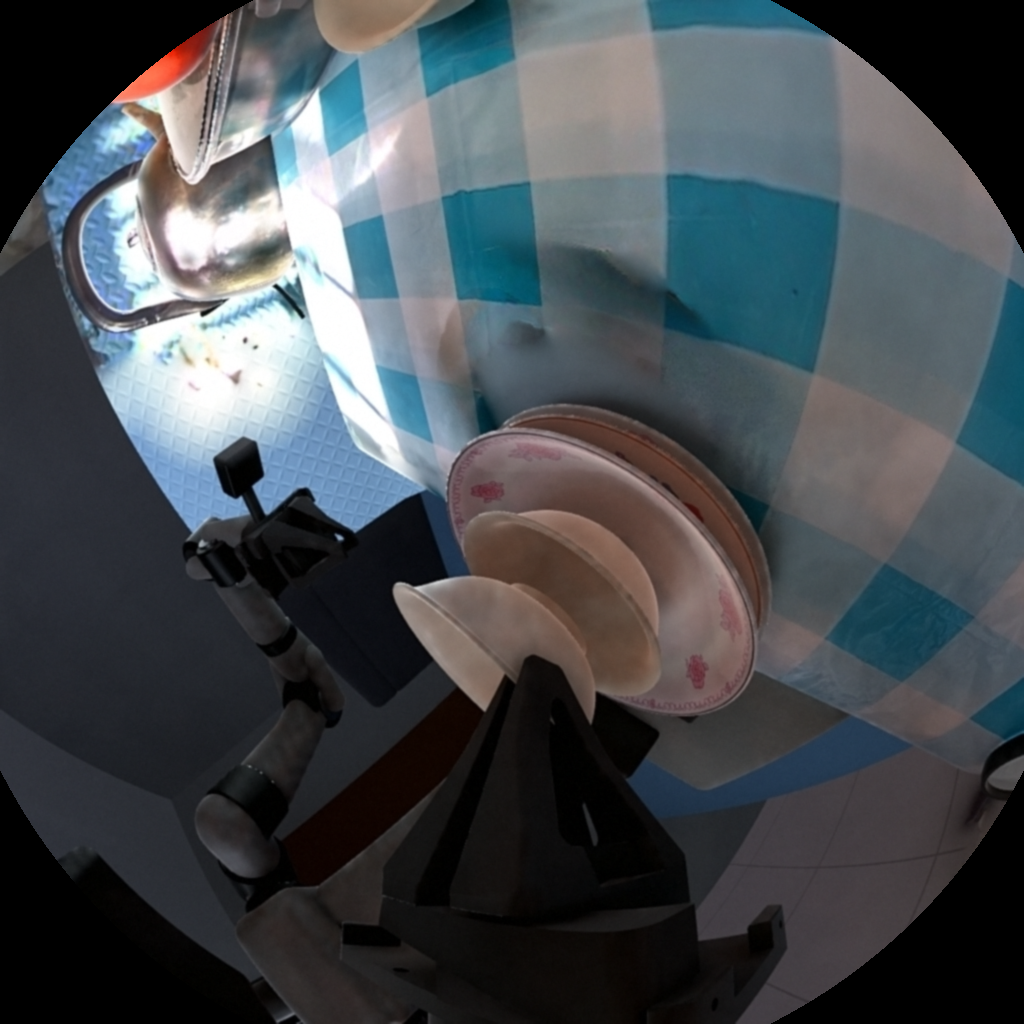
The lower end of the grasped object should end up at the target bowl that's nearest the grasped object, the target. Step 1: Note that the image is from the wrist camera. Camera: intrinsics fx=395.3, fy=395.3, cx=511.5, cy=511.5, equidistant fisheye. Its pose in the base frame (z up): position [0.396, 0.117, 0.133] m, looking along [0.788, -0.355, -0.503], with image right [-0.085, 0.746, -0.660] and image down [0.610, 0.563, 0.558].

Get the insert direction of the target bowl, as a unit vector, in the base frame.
[0.00, 0.00, -1.00]
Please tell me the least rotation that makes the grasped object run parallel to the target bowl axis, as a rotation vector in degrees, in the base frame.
[-1, -1, 0]
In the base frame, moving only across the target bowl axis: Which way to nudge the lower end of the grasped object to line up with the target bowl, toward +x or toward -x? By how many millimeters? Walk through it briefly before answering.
Move to the right ≈ -0.1 mm, along [0.13, 0.99, 0.00]
Move away from the viewer ≈ -4.5 mm, along [0.99, -0.13, 0.00]
x: -0.1 × 0.13 + -4.5 × 0.99 = -4.5 mm
=> 4.5 mm -x
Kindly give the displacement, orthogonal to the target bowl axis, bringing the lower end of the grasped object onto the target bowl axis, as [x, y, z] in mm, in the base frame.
[-4.4, 0.5, 0.0]
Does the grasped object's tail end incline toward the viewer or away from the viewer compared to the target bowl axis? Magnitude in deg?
1 degree away
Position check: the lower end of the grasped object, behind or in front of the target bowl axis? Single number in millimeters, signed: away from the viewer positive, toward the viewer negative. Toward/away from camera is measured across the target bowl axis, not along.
4.5
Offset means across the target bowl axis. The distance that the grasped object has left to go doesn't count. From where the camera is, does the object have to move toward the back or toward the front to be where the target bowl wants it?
front
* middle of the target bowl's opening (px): (551, 615)
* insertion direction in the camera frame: [0.66, -0.56, 0.50]
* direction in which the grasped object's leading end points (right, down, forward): [0.68, -0.55, 0.49]
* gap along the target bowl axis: 2.9 mm
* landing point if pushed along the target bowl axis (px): (549, 618)
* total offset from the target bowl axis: 4.5 mm
